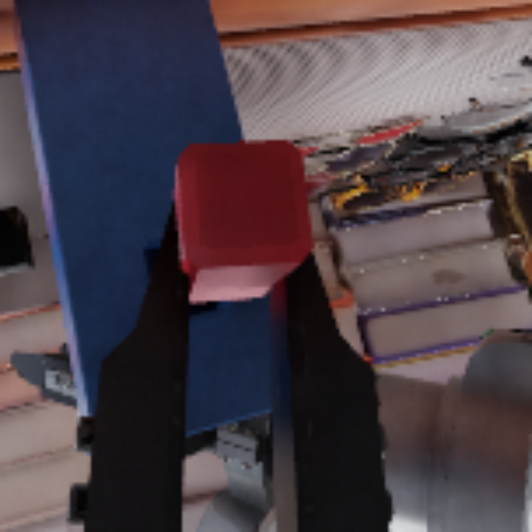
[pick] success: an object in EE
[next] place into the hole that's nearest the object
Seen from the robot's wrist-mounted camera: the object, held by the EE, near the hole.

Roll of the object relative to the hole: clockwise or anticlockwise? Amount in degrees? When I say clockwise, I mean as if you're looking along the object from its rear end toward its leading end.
9° clockwise
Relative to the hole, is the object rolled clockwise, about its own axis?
Yes
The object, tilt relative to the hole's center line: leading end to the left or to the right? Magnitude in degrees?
11° right
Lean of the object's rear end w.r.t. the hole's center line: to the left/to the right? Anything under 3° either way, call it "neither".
Left
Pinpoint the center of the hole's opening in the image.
(188, 273)
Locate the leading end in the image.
(220, 253)
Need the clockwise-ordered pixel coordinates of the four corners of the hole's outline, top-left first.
(141, 241), (217, 227), (235, 305), (158, 322)
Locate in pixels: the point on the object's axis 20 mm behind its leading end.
(229, 234)
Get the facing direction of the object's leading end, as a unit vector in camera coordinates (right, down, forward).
[-0.10, 0.30, 0.95]
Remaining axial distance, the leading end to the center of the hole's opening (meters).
Unclear from this far: probably 0.020 to 0.039 m. A closer look would settle it.
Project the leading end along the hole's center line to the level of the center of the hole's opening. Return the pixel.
(190, 273)
